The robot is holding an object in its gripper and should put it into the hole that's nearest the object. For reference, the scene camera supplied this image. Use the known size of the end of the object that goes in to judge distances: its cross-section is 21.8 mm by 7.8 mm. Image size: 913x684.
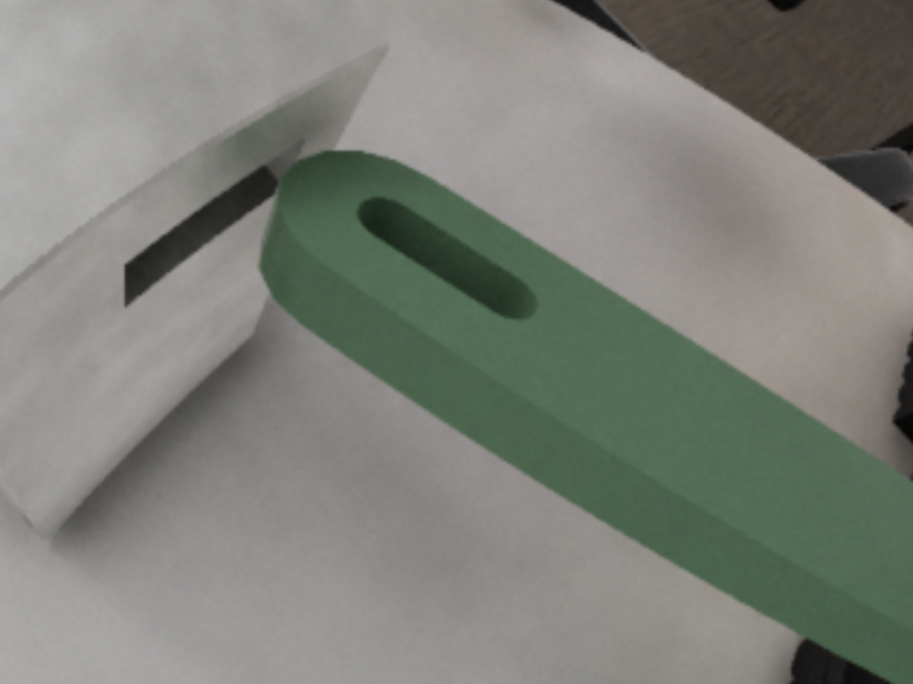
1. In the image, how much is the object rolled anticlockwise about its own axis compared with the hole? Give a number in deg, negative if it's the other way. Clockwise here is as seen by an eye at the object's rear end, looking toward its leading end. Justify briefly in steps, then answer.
Across its leading end, its midline runs from (277, 222) to (298, 159)
Matched to the hole, that would run from (284, 216) to (291, 165)
So it's rolled about 17° clockwise
Answer: -17
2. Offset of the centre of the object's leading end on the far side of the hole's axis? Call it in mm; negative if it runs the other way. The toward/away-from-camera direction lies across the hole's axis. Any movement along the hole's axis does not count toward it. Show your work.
Leading end at (287, 191), hole at (213, 219)
Gap along the axis ≈ 3.5 mm
Pushed straight in, it lands at (266, 167)
Its miss has a component of 0.4 px nearer to the camera
Scale that way ≈ 3.11 px/mm
Offset = 0.4 / 3.11 = 0.1 mm
Answer: -0.1
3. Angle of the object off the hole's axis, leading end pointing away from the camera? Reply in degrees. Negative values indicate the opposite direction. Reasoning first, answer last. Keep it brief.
If it were straight, the object would be seen about 74° from end-on
It's seen about 69° from end-on
Its rear end leans 74 - 69 = 5° nearer to the camera, so its leading end points further from the camera
Answer: 5
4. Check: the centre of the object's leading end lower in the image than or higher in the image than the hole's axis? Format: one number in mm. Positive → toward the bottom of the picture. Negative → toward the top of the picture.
-7.4
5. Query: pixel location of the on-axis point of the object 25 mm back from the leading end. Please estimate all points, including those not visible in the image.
(493, 324)
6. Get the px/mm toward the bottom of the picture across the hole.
10.1
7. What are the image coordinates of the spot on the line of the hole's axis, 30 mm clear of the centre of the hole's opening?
(415, 436)
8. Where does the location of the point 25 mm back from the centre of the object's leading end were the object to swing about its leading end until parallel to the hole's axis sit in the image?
(456, 371)
